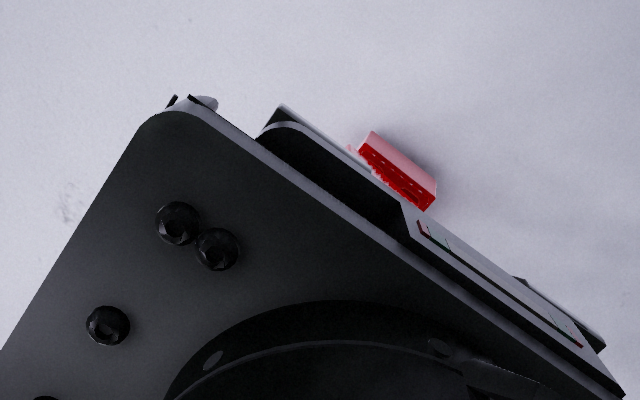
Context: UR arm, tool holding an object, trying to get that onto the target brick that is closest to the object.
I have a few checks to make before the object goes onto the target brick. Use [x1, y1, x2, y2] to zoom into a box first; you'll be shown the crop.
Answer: [260, 40, 480, 260]
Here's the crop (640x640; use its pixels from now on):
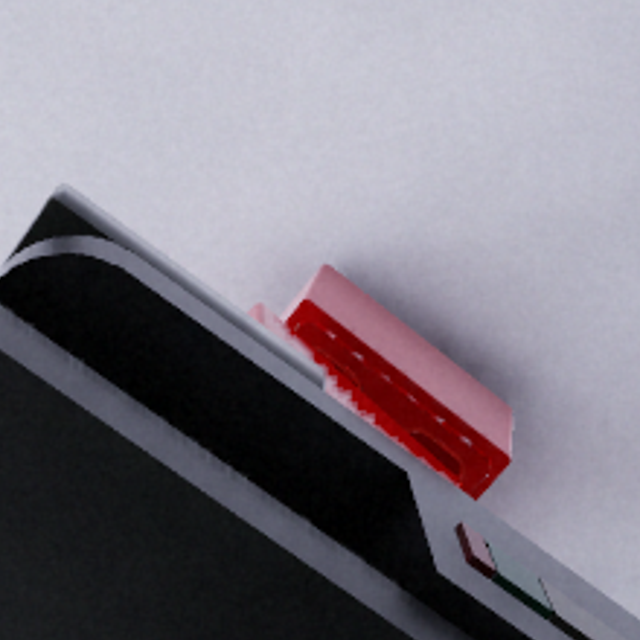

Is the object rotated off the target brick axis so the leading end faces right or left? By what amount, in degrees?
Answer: left, 10°
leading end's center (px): (266, 486)

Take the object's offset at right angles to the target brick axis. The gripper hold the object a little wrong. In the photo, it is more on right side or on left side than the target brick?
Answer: Left side

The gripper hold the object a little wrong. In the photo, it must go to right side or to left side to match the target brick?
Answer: Right side
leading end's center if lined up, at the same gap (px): (317, 505)
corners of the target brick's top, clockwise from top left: (305, 315), (498, 467), (345, 633), (162, 491)

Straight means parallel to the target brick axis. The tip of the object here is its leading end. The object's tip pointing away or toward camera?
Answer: away

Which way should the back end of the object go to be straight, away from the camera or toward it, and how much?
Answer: Away from the camera, 4 degrees.
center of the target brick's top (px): (326, 479)
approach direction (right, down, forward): [0.21, -0.34, 0.92]
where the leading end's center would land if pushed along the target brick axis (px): (277, 461)

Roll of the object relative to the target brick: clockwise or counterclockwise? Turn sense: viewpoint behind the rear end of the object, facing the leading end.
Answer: clockwise

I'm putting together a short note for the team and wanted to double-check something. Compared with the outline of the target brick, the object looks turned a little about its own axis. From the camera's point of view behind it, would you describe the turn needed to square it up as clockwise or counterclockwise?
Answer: Counterclockwise
